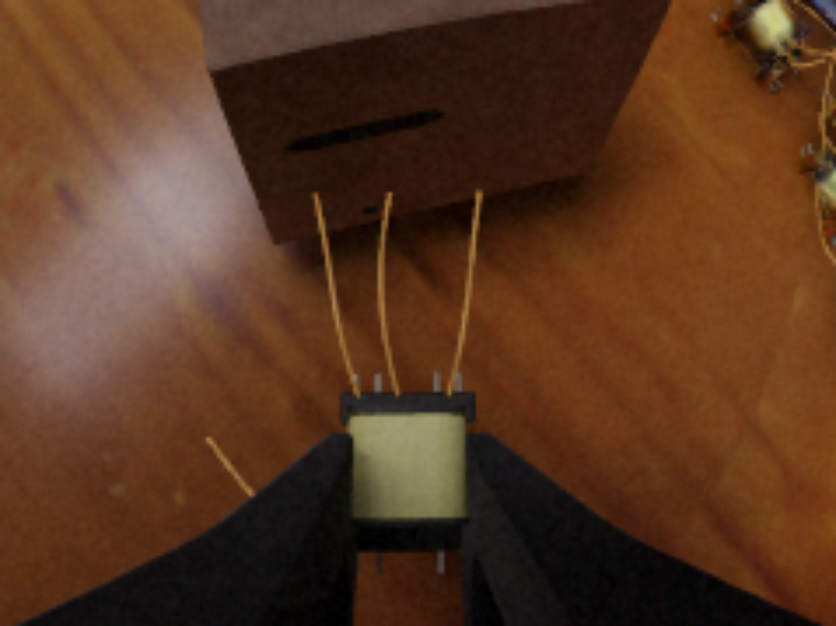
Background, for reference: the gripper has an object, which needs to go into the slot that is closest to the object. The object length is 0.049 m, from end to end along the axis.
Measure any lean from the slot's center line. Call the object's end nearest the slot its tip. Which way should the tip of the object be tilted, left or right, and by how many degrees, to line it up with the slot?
Left, 15 degrees
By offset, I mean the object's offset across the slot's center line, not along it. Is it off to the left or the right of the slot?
right
